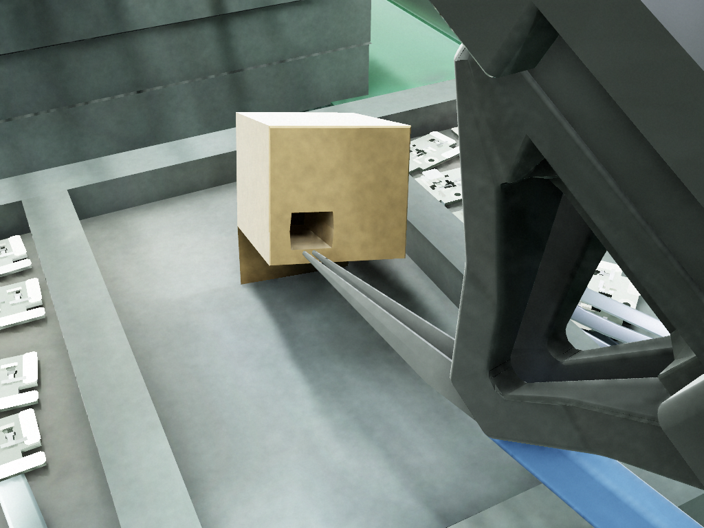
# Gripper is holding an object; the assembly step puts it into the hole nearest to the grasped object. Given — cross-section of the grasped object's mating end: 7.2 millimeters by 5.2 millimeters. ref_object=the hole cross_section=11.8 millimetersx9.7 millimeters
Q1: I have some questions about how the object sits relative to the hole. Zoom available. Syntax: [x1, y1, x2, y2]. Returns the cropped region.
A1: [240, 190, 410, 360]
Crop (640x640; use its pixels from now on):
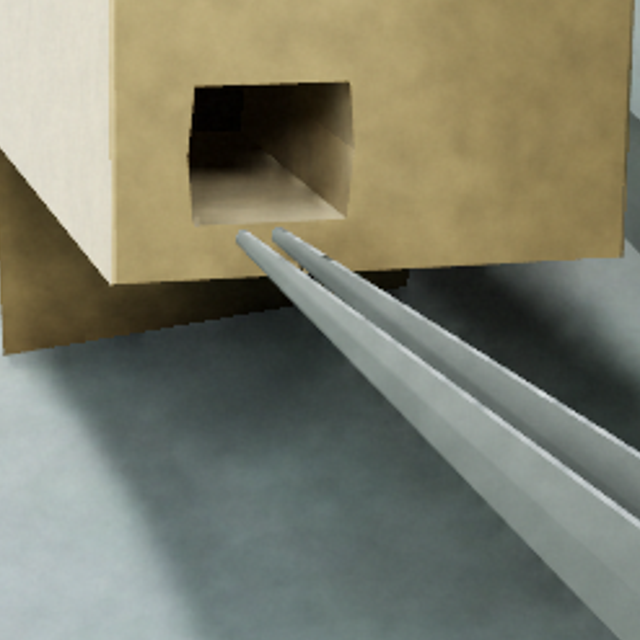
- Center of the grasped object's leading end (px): (257, 233)
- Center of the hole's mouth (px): (271, 153)
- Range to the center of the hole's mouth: 19.9 cm
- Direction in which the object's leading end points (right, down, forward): [-0.61, -0.48, 0.63]
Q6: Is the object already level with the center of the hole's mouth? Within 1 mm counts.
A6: No
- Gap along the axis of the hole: 0.0059 m
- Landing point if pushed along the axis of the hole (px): (236, 214)
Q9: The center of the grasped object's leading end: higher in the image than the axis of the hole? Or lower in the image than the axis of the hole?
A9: Lower
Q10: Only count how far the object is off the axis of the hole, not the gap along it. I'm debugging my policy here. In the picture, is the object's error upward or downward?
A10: Downward
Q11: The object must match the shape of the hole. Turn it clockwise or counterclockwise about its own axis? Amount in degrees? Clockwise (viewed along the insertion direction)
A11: Counterclockwise, 8°
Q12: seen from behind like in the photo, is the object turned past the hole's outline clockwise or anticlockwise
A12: clockwise
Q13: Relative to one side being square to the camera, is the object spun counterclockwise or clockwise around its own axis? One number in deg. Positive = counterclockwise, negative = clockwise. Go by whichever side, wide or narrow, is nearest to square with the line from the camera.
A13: 33
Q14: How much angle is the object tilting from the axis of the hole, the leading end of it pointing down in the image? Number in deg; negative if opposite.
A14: -17
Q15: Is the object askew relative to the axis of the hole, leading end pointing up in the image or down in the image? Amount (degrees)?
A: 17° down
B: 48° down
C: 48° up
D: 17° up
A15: D
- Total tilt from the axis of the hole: 28°
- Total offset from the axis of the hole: 0.0048 m
